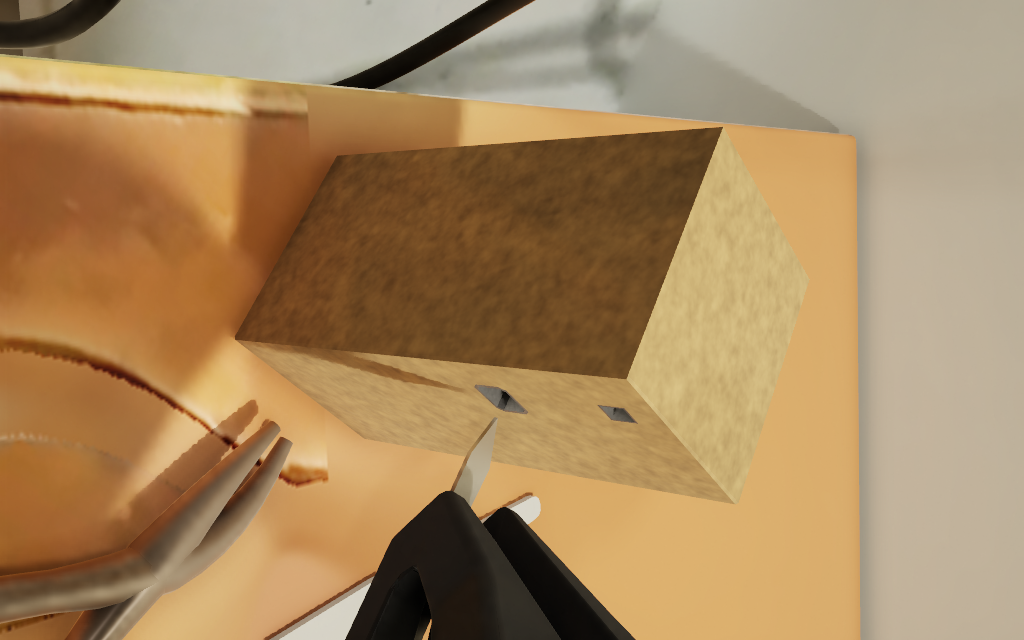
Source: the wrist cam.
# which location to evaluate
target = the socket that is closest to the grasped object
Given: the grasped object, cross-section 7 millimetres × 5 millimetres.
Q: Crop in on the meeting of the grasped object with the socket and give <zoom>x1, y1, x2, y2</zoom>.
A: <zoom>430, 350, 600, 520</zoom>
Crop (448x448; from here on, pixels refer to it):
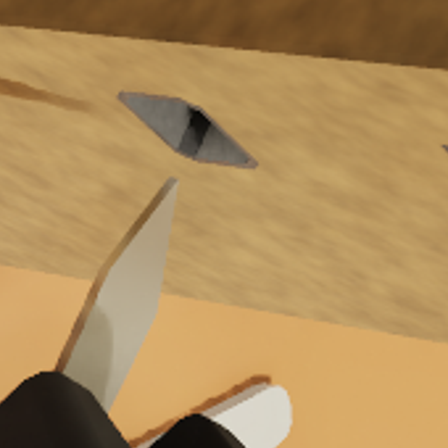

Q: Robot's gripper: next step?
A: It's lined up and straight, so guide it straight in.

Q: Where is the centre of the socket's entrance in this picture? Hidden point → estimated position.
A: [188, 130]

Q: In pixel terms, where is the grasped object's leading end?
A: [174, 178]

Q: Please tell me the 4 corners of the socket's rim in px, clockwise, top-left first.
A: [118, 94], [191, 103], [256, 165], [184, 156]

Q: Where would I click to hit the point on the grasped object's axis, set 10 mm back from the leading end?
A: [112, 316]

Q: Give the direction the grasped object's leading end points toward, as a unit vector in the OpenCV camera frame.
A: [0.38, -0.83, 0.41]

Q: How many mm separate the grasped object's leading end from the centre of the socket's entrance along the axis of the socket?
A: 3.2 mm

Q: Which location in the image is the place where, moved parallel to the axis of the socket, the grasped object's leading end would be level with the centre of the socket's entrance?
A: [193, 134]

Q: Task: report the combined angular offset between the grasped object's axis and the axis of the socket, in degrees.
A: 1
